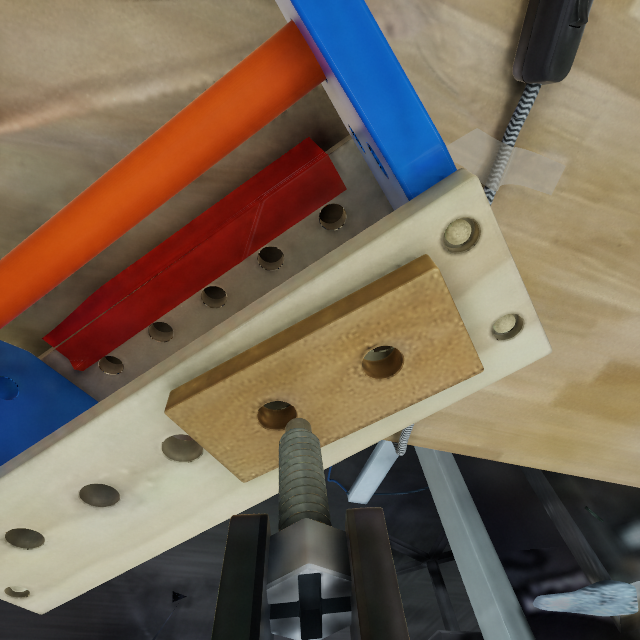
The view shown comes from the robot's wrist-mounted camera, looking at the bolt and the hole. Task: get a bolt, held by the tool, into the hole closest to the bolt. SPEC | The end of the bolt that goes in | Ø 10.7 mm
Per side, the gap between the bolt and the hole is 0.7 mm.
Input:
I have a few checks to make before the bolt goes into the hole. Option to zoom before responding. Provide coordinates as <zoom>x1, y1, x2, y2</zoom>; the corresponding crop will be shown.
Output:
<zoom>90, 330, 400, 640</zoom>
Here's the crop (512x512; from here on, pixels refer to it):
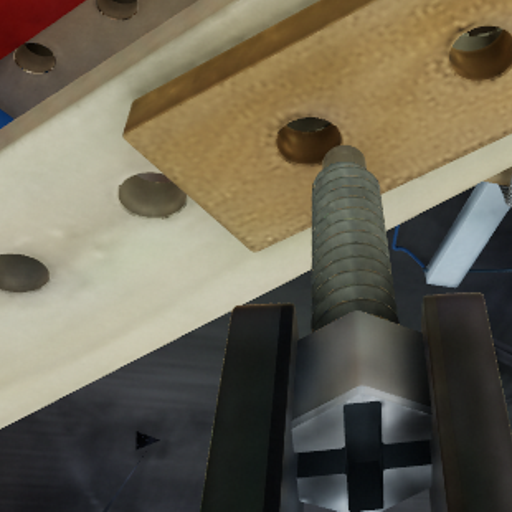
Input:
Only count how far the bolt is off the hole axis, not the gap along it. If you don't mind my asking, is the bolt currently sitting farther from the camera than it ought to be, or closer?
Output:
closer
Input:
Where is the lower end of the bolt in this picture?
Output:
(343, 161)
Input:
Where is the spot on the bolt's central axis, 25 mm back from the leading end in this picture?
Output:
(351, 270)
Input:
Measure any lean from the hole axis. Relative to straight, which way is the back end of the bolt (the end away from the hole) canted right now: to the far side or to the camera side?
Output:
Camera side
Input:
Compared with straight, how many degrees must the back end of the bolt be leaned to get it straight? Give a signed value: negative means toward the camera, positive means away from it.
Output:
+11°
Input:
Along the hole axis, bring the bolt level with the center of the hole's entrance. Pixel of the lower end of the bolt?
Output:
(340, 117)
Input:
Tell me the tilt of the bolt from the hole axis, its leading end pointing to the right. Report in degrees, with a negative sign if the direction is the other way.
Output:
1
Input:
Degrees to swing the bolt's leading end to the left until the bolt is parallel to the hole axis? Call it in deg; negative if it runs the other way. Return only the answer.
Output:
1
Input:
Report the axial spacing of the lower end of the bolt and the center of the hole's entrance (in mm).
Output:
10.7 mm
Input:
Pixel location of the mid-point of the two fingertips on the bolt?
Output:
(361, 354)
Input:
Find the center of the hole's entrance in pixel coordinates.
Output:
(309, 142)
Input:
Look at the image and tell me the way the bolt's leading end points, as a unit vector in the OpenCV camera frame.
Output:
[-0.09, -0.36, 0.93]
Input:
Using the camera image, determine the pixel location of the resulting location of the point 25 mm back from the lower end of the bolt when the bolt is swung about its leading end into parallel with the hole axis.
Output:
(353, 294)
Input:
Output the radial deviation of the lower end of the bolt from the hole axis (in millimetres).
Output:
8.3 mm
